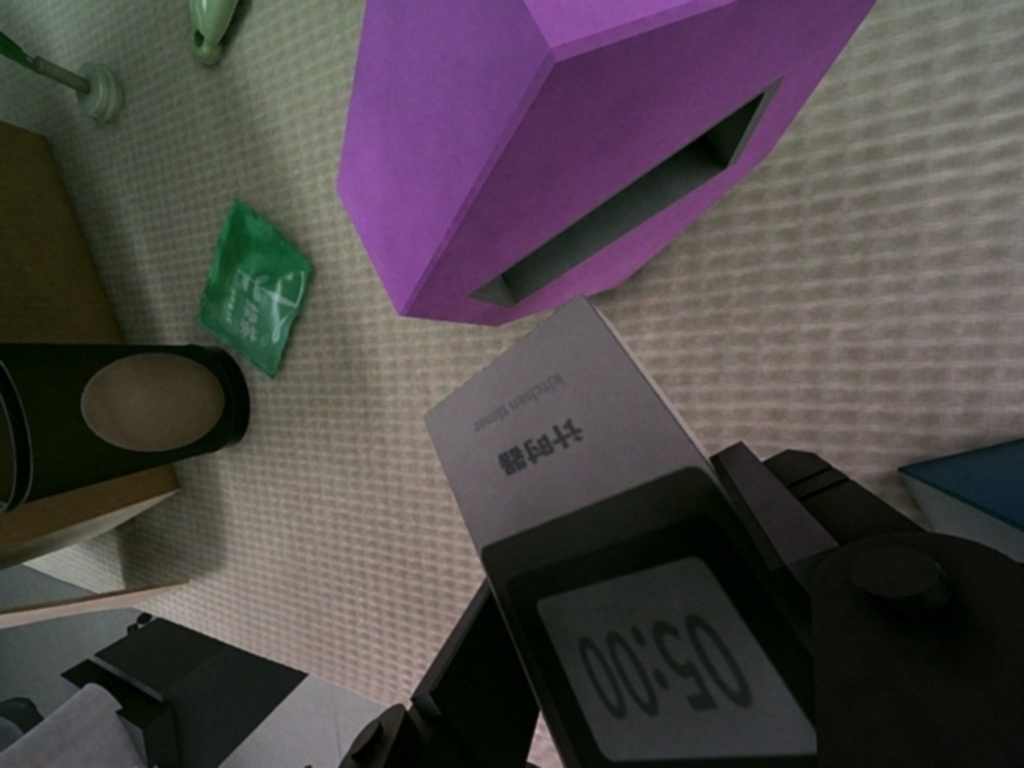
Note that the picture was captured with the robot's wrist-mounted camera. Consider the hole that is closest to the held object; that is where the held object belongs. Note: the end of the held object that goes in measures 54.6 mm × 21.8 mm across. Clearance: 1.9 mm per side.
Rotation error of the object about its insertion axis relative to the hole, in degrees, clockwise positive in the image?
-3
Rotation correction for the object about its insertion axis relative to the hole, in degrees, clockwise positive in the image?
+3
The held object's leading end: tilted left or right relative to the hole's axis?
Left
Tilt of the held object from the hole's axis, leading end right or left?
Left
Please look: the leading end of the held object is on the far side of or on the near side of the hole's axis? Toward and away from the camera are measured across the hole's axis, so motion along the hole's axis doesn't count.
Far side
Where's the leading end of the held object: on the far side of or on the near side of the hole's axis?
Far side
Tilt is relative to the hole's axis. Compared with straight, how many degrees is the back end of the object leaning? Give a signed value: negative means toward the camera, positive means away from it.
-18°
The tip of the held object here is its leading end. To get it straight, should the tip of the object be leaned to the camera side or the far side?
Lean it 18° to the camera side.
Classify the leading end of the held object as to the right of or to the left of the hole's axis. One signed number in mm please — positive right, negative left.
-35.0
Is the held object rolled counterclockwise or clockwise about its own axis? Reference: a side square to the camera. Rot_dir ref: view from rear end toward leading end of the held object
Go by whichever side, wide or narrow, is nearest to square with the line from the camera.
Counterclockwise
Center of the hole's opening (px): [603, 228]
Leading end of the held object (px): [513, 367]
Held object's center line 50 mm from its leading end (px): [607, 551]
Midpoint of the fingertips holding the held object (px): [625, 556]
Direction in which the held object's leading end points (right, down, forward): [-0.42, -0.83, 0.36]
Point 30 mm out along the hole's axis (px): [668, 346]
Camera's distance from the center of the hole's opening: 8.5 cm
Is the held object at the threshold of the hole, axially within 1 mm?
No
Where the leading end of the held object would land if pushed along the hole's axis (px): [486, 314]
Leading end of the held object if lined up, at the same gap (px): [639, 293]
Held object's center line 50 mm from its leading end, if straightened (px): [598, 533]
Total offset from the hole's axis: 36.6 mm
